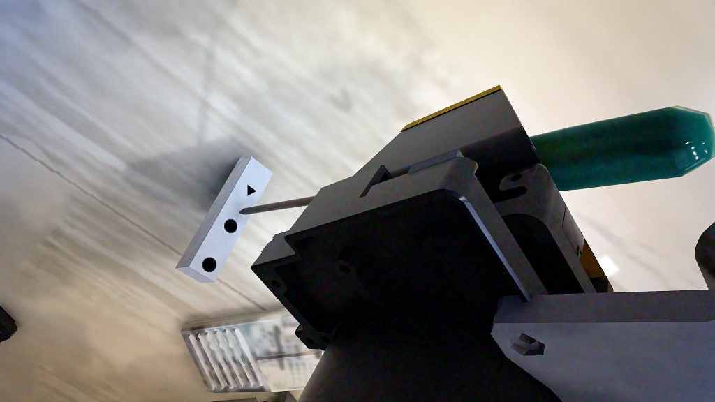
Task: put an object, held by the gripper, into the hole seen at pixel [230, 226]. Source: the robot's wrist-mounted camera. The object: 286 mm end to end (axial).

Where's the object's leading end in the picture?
(239, 212)
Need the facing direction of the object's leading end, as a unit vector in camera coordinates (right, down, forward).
[-0.63, 0.09, 0.77]
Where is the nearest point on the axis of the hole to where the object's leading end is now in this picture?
(231, 225)
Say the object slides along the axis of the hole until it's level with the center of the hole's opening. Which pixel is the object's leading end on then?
(239, 212)
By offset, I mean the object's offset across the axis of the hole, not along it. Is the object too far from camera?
Yes
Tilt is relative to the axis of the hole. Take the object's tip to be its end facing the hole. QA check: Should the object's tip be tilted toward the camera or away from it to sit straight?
The tip should be tilted 3° toward the camera.
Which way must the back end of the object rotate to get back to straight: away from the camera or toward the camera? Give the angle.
Away from the camera, 3°
